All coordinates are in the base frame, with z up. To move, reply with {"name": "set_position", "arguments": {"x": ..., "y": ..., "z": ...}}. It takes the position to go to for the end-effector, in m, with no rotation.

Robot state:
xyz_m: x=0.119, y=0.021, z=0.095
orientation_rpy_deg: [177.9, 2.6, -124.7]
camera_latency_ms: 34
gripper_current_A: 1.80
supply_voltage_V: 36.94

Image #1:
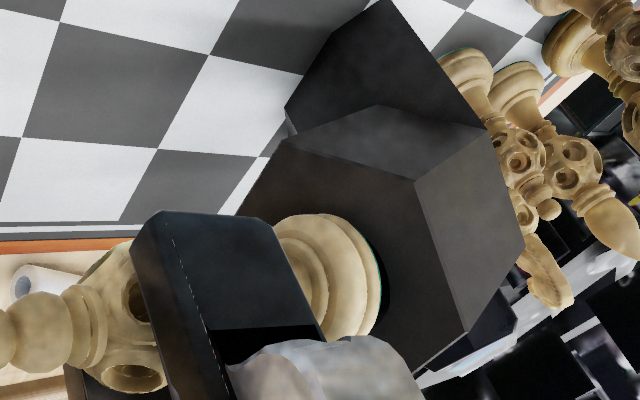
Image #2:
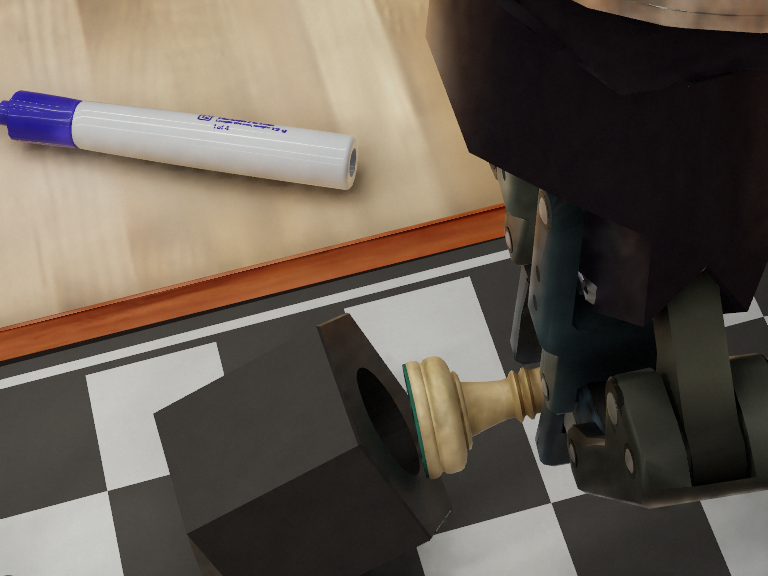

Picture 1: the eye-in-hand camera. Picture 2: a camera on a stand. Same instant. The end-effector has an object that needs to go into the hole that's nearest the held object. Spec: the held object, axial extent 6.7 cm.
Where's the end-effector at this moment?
x=0.119, y=0.021, z=0.095
